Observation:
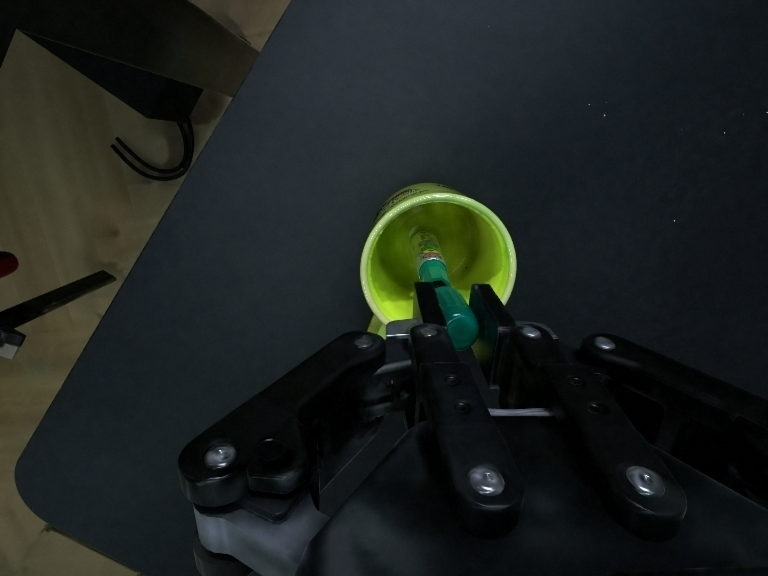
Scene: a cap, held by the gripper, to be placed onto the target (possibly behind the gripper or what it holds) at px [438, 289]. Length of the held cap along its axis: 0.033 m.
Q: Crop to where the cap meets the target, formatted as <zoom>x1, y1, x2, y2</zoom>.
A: <zoom>390, 230, 540, 380</zoom>
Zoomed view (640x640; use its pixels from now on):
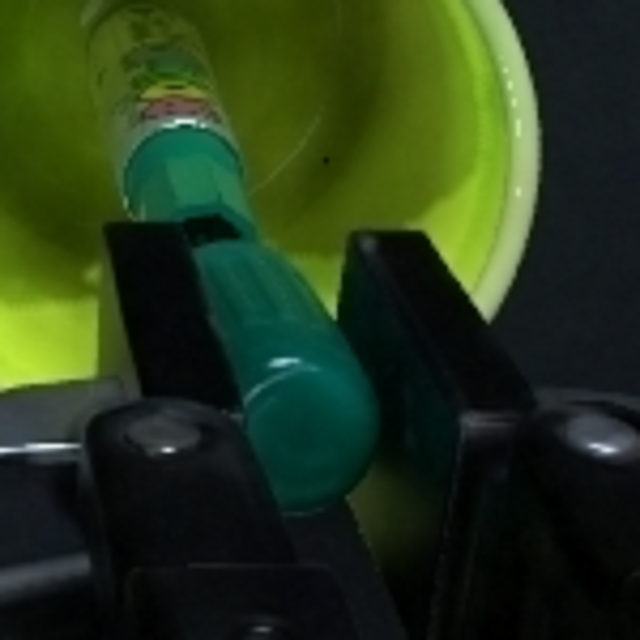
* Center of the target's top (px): [206, 255]
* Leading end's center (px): [228, 328]
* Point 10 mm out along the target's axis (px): [215, 282]
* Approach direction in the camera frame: [0.02, -0.30, 0.95]
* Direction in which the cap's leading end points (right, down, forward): [-0.03, -0.22, 0.97]
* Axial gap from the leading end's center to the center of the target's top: 36.6 mm
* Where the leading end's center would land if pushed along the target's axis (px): [193, 219]
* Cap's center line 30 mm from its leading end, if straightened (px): [268, 455]
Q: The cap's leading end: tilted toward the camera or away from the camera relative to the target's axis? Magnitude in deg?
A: Away, 3 deg
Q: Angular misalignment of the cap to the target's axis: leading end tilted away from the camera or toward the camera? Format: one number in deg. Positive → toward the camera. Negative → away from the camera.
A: -3
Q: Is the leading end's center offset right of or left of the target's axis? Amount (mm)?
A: Left, 0.1 mm
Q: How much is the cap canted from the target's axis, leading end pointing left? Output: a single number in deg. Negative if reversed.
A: 4
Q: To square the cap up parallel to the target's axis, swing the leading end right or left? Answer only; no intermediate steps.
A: Right
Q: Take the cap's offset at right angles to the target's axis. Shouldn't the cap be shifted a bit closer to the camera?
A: No
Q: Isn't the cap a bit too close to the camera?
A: Yes
